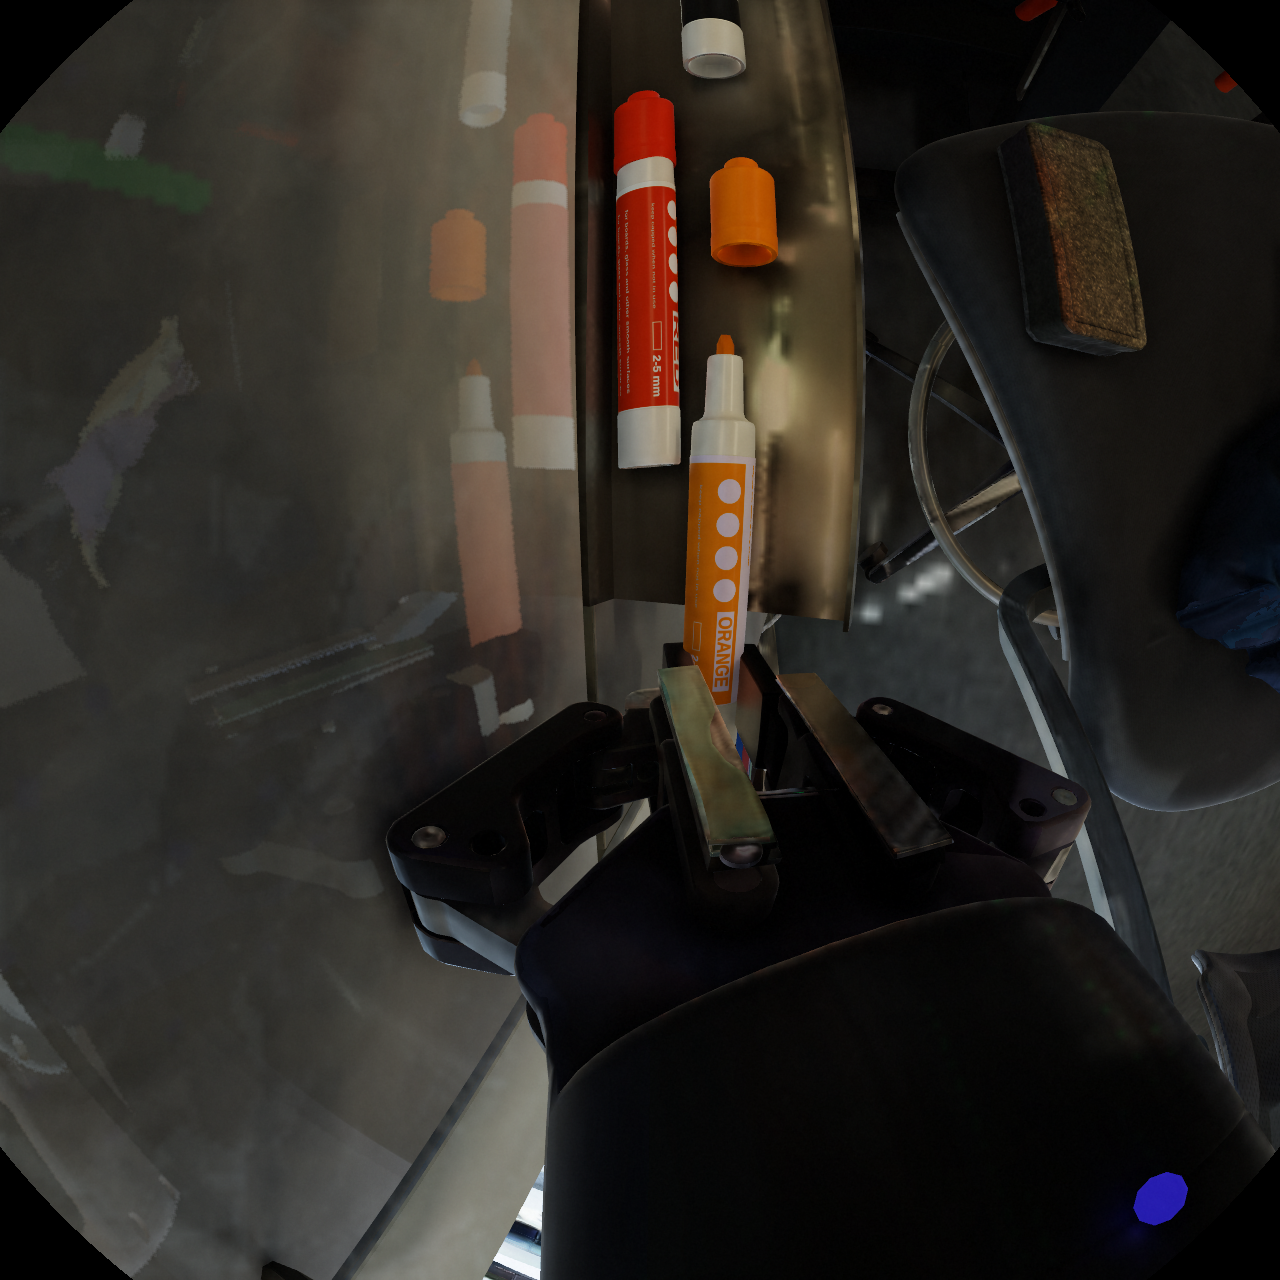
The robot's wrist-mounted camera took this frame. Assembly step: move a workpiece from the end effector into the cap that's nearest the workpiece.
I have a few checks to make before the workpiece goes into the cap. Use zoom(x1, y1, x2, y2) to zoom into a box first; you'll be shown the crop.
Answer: zoom(630, 160, 880, 410)
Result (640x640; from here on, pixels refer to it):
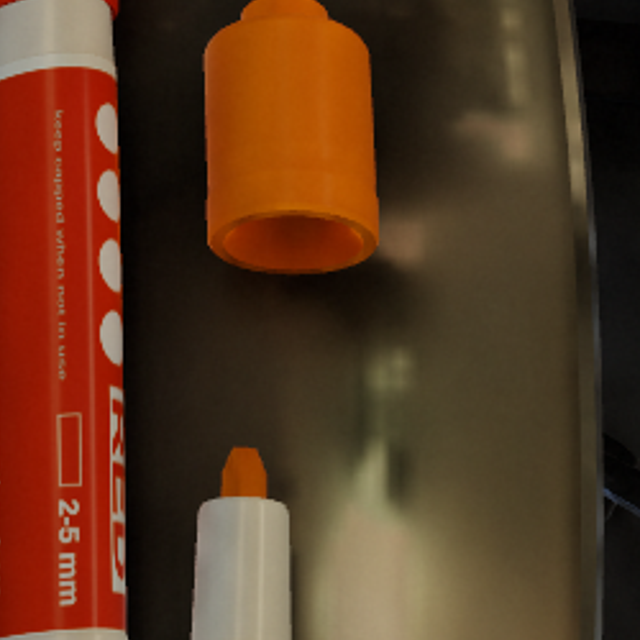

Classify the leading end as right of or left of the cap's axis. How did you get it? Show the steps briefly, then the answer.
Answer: Leading end at [244, 449], cap at [293, 243]
Gap along the axis ≈ 23.1 mm
Pushed straight in, it lands at [238, 254]
Its miss has a component of 55.5 px left
Scale that way ≈ 9.51 px/mm
Offset = 55.5 / 9.51 = 5.8 mm
=> left

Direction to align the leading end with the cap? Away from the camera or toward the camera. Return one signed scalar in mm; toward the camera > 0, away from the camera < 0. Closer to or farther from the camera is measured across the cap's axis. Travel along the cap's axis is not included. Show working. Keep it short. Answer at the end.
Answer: Leading end at [244, 449], cap at [293, 243]
Gap along the axis ≈ 23.1 mm
Pushed straight in, it lands at [238, 254]
Its miss has a component of 10.3 px away from the camera
Scale that way ≈ 3.6 px/mm
Offset = 10.3 / 3.6 = 2.9 mm
=> 2.9

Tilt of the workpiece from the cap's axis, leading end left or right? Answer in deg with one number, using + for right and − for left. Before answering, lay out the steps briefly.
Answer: Leading end at [244, 449]
10 mm back along its center line: [244, 539]
If it were straight, that would be at [246, 539]
The difference has a component of 1.4 px left
At about 9.67 px/mm, that's 1.4 / 9.67 = 0.1 mm
Its tail end leans asin(0.1 / 10) = 1° that way, so its leading end points right
=> 1

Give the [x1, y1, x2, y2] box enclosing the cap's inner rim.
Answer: [226, 216, 359, 268]

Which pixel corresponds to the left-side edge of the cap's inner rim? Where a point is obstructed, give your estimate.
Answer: [226, 243]

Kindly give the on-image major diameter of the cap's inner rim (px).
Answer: 133

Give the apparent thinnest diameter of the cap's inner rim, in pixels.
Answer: 51

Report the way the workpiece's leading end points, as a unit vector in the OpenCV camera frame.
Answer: [0.01, -0.97, -0.26]

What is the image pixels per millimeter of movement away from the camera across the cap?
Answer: 3.7

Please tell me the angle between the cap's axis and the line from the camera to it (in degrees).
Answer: 66

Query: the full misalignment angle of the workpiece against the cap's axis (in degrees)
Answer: 1
